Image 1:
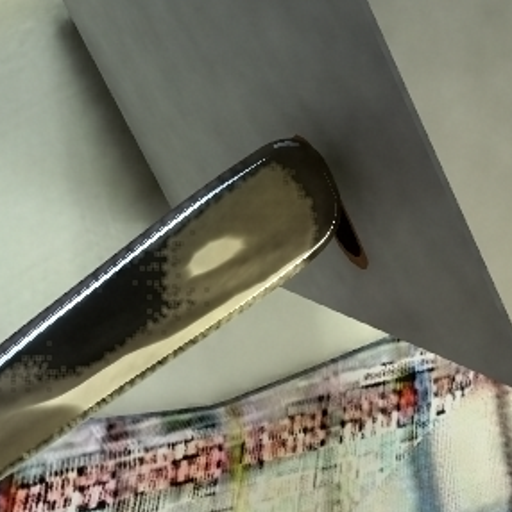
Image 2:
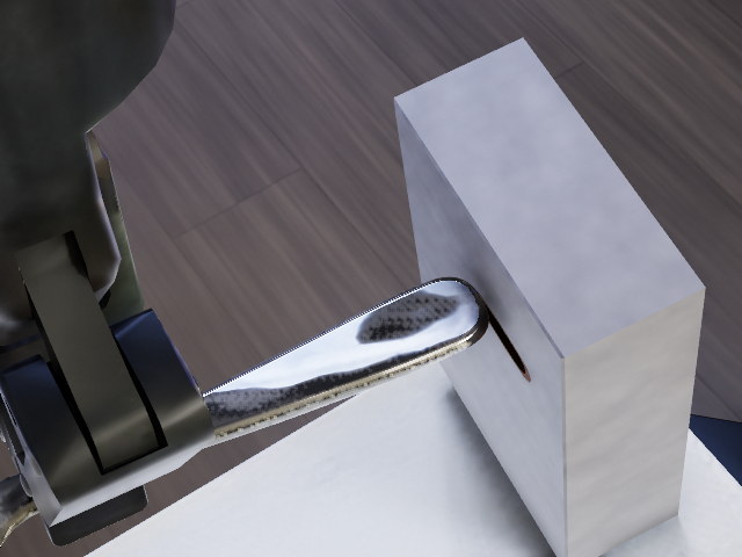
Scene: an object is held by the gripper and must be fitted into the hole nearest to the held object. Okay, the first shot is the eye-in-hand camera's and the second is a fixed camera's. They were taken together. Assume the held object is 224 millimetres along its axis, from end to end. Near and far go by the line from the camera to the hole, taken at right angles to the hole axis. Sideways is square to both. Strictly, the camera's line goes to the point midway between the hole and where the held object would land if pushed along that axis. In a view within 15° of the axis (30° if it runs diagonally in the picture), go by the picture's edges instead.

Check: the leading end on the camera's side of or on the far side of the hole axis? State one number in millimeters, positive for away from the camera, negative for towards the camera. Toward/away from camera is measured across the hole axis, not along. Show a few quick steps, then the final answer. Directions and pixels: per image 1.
Image 1: leading end at (329, 173), hole at (329, 202)
Image 2: leading end at (481, 299), hole at (502, 336)
Let g be the gap along the axis, d the offset away from image 1's camera, and s the offset downward in image 1
s ≈ -3.7 mm
In image 1 it looks -2.7 mm out along the axis: 0.92 g + 0.4 d + 0.01 s = -2.7
In image 2 it looks -9.5 mm across the axis (down is positive): 0.78 d + 0.62 s = -9.5
Solving: g = 1.1 mm, d = -9.2 mm
So: -9.2

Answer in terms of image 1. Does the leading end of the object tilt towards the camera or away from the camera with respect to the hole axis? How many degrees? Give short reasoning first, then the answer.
If it were straight, the object would be seen about 65° from end-on
It's seen about 62° from end-on
Its back end leans 65 - 62 = 3° towards the camera, so its leading end points away from the camera
So: Away, 3 degrees

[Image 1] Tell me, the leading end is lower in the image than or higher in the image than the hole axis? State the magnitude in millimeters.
Higher, 3.7 mm
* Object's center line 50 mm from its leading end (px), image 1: (45, 381)
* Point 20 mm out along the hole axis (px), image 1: (233, 274)
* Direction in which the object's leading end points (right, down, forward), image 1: [0.75, -0.45, 0.49]
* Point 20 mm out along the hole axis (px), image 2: (423, 375)
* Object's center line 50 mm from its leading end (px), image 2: (277, 389)
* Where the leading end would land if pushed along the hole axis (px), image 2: (485, 297)
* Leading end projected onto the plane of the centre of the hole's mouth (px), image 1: (334, 169)

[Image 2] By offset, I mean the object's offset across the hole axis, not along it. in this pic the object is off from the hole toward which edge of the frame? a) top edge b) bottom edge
a

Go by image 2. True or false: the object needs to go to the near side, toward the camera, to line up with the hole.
False

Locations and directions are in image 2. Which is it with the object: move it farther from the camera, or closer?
Move it farther from the camera, 2.6 mm.
